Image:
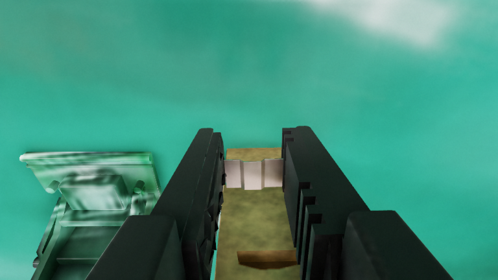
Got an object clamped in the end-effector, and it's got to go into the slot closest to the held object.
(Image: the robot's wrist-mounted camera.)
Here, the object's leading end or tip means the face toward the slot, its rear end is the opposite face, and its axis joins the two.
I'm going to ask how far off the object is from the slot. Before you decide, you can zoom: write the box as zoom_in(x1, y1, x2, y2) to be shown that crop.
zoom_in(200, 120, 360, 280)
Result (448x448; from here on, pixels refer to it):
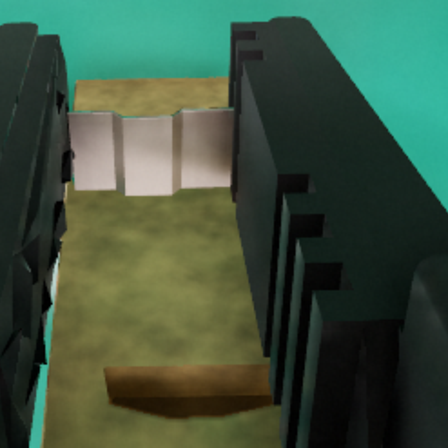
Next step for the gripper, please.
Shift the object 4.9 mm to the right and 11.6 mm nearer to the camera. Then slide it straight in.
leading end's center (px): [155, 184]
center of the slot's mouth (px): [199, 390]
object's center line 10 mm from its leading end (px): [155, 108]
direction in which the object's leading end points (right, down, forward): [0.02, 0.81, 0.59]
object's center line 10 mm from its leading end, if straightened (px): [155, 108]
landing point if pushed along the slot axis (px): [156, 291]
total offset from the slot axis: 12.6 mm
